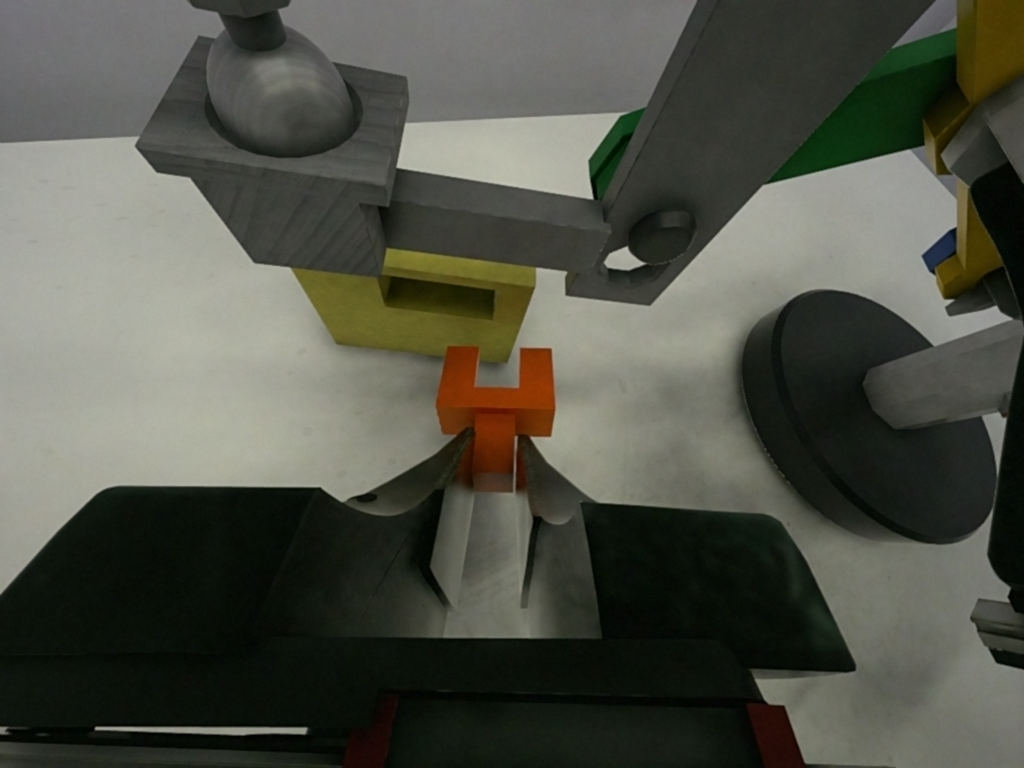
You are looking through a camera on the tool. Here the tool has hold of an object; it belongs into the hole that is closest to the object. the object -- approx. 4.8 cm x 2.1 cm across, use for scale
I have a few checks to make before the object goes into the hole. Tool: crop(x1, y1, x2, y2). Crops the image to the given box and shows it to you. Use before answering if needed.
crop(250, 150, 690, 590)
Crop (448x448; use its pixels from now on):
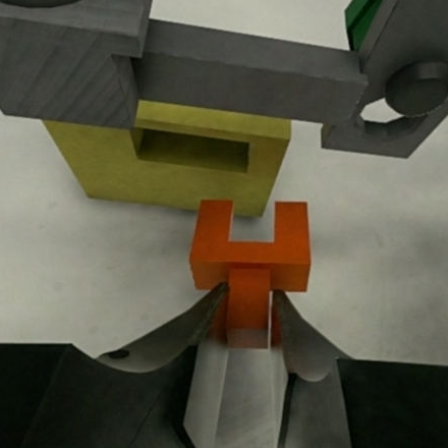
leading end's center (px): (254, 216)
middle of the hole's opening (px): (192, 151)
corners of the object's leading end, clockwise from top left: (201, 199), (307, 201), (303, 232), (206, 230)
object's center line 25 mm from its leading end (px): (251, 258)
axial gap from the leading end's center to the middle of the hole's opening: 20.4 mm
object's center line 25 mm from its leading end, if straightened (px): (251, 266)
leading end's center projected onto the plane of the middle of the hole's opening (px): (256, 179)

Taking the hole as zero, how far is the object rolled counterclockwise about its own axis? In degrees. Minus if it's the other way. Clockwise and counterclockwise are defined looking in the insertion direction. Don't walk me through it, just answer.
+10

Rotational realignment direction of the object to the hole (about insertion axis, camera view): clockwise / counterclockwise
clockwise

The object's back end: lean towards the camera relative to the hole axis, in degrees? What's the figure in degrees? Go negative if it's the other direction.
+18

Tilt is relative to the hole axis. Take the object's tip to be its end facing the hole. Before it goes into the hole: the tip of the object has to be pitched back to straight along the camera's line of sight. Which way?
Toward the lens

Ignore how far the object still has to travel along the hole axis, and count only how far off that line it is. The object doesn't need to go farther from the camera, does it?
No, it doesn't.

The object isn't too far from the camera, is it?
Yes, it is.

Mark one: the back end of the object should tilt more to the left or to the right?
right

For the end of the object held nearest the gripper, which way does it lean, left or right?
left

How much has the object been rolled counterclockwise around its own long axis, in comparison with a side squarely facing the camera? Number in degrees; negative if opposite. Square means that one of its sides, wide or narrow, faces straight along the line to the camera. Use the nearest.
+4

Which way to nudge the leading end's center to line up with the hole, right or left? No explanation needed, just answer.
left

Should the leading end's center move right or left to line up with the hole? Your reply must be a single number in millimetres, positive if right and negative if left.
-30.7
